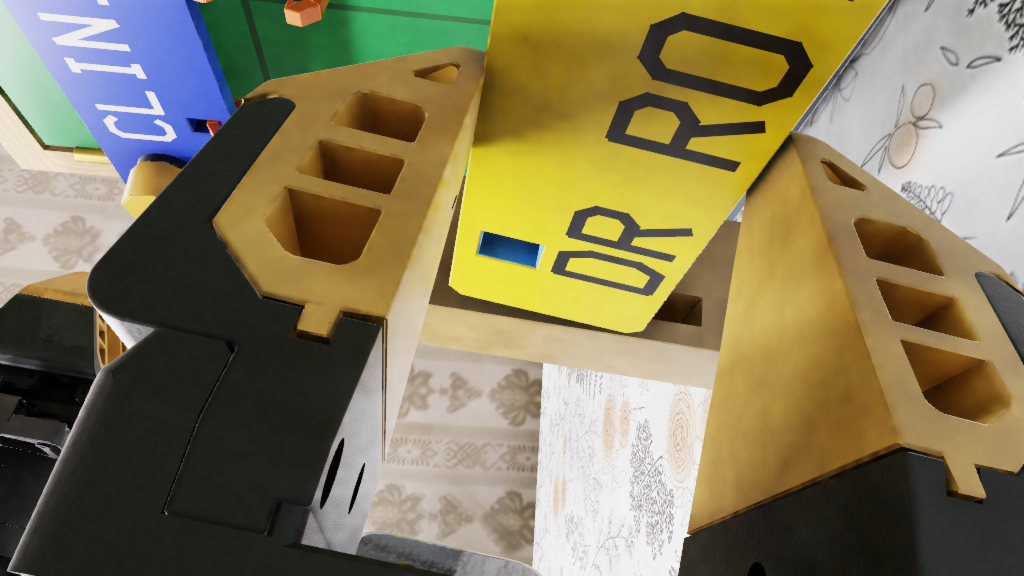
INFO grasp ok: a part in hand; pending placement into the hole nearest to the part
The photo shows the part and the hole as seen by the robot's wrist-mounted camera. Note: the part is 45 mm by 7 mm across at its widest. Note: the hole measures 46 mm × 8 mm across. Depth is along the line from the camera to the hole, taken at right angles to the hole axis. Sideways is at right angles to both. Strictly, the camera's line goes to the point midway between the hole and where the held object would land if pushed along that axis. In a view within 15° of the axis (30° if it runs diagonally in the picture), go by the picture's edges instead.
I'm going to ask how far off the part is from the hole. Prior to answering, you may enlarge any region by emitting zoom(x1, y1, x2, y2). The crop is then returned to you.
zoom(280, 0, 830, 550)
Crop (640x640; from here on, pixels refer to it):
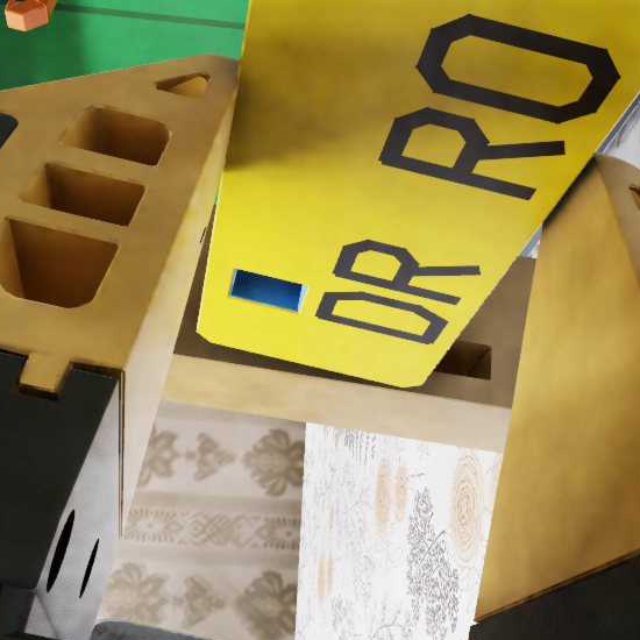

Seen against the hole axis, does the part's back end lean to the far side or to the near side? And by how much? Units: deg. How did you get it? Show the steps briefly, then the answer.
If it were straight, the part would be seen about 23° from end-on
It's seen about 28° from end-on
Its back end leans 28 - 23 = 5° to the far side, so its leading end points to the near side
=> 5 degrees to the far side

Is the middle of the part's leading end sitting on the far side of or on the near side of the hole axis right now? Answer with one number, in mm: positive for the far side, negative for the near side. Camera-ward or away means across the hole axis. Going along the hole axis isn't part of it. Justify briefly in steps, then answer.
Leading end at (309, 350), hole at (384, 345)
Gap along the axis ≈ 9.1 mm
Pushed straight in, it lands at (303, 366)
Its miss has a component of 53.7 px to the near side
Scale that way ≈ 4.38 px/mm
Offset = 53.7 / 4.38 = 12.3 mm
=> -12.3

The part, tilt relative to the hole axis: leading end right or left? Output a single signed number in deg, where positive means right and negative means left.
-1

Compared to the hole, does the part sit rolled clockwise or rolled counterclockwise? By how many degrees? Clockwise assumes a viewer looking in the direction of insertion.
4 degrees clockwise

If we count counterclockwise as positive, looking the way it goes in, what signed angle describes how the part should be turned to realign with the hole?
4°

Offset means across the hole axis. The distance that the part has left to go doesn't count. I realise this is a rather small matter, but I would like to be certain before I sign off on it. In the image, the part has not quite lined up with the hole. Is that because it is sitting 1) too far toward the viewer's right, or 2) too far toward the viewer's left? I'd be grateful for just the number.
2

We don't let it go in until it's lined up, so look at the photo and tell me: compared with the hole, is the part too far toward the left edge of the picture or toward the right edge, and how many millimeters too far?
Toward the left edge, 13.4 mm
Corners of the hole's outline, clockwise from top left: (280, 311), (491, 345), (490, 380), (275, 345)
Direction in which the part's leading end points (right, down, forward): [-0.15, 0.45, 0.88]
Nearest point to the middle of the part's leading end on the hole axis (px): (394, 328)
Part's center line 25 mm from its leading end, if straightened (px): (330, 296)
